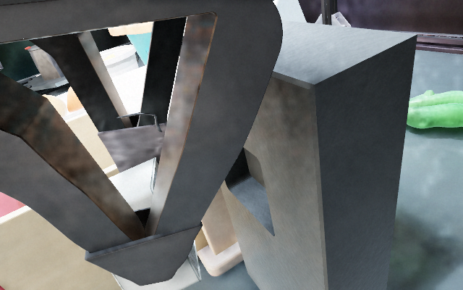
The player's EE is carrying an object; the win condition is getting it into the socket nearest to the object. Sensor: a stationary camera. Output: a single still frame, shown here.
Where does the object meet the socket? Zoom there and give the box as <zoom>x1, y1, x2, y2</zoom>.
<zoom>110, 40, 360, 290</zoom>
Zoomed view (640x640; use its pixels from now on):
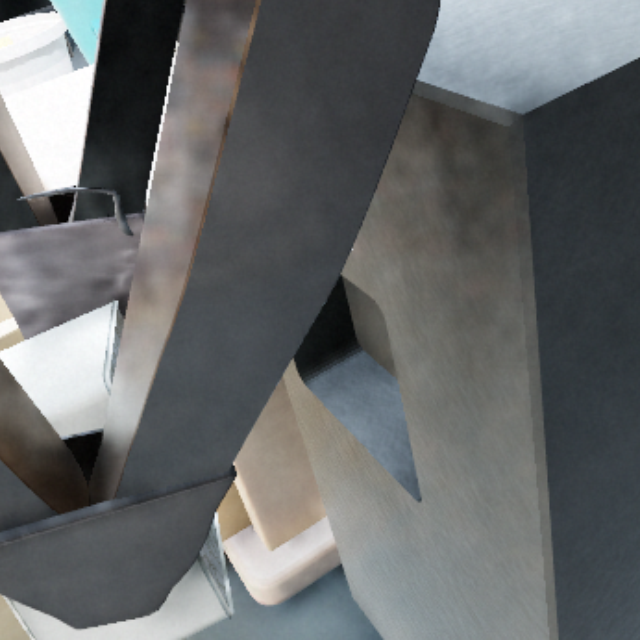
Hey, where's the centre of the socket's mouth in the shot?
(332, 350)
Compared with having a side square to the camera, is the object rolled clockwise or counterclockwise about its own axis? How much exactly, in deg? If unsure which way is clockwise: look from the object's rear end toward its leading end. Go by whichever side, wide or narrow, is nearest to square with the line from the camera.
24° clockwise
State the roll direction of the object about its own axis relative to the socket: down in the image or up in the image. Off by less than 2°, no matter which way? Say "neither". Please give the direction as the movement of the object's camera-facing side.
Up
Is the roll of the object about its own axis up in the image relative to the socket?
Yes
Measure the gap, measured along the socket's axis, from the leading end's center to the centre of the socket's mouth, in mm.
27.4
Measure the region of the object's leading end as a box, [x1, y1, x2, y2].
[106, 292, 237, 627]
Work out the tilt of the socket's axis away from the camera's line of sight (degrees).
73
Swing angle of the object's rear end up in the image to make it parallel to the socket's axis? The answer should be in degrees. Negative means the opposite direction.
-4
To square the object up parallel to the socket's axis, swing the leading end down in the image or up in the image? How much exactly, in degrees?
4° up
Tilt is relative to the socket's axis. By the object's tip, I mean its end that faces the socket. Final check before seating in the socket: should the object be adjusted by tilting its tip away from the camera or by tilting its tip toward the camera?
It should be adjusted by tilting its tip 12° away from the camera.
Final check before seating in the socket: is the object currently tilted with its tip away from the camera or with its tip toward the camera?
It is tilted with its tip 12° toward the camera.
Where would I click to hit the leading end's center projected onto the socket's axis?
(170, 440)
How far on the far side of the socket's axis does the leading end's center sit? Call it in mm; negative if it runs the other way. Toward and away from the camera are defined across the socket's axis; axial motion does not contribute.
0.1
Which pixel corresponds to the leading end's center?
(170, 440)
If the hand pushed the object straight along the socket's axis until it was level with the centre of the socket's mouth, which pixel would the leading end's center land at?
(331, 350)
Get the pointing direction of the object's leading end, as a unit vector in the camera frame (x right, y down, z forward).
[0.91, -0.41, 0.10]
